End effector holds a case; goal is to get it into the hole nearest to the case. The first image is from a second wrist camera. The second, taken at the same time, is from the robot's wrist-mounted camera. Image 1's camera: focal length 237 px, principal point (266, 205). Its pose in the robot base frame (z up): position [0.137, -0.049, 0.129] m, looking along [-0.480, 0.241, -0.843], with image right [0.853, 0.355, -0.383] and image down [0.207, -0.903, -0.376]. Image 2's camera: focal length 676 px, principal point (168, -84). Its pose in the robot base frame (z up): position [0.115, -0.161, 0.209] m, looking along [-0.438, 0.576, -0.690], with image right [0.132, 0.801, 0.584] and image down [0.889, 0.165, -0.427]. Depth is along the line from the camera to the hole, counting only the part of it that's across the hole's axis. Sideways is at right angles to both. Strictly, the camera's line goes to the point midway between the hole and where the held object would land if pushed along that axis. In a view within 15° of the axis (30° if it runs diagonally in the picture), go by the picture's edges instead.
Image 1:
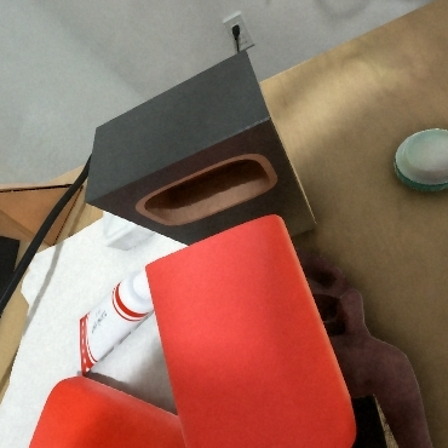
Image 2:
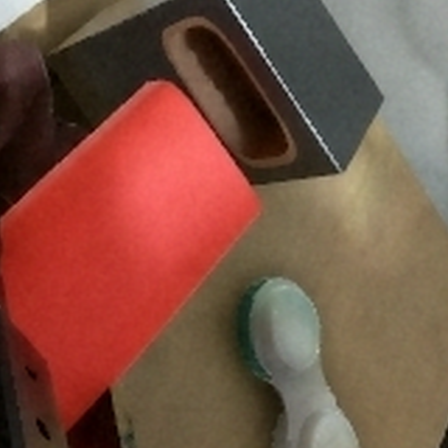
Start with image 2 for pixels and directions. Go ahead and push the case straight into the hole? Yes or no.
No. Tilt the case's rear end 4.6° to the right and 15.2° toward the viewer, pivoting on its leading end. Move the case 3.5 mm to the left and 2.7 mm away from the viewer. Then push it straight in.
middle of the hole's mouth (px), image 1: (208, 194)
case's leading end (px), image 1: (215, 242)
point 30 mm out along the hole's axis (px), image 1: (220, 280)
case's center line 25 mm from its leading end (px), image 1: (242, 330)
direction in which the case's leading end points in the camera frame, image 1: [-0.34, -0.91, 0.24]
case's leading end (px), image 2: (203, 145)
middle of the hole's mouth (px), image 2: (227, 94)
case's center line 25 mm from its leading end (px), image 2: (132, 219)
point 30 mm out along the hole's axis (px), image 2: (166, 167)
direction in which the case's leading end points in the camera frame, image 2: [0.69, -0.52, 0.51]
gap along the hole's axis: 19.9 mm
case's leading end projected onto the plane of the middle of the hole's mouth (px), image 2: (240, 98)
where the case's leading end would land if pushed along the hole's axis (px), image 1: (208, 187)
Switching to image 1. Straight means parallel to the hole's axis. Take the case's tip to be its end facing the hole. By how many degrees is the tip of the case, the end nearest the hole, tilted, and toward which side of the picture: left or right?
8.7° to the left
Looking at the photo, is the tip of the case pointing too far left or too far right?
It's pointing too far left.
